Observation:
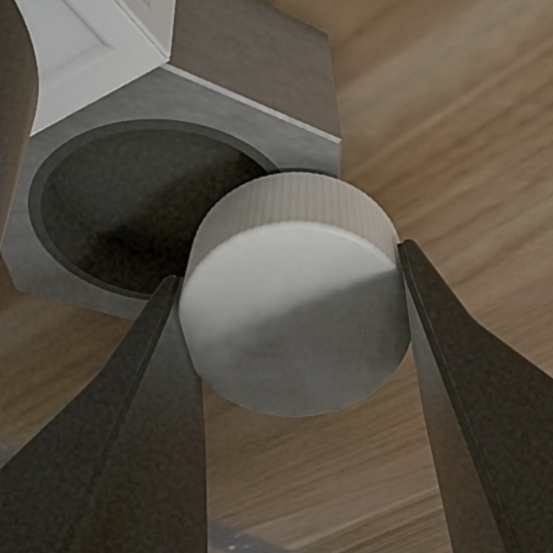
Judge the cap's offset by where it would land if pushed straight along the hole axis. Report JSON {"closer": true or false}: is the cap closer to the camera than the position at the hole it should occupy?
{"closer": false}
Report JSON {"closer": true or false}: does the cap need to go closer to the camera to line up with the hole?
{"closer": true}
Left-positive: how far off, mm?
-22.5 mm
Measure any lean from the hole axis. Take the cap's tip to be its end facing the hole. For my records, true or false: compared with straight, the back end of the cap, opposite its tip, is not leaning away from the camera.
True
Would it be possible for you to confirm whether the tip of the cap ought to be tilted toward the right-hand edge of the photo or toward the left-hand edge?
It ought to be tilted toward the left-hand edge.
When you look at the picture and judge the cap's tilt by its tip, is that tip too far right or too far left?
The tip is too far right.
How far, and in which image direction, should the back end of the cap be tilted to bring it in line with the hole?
4° to the right
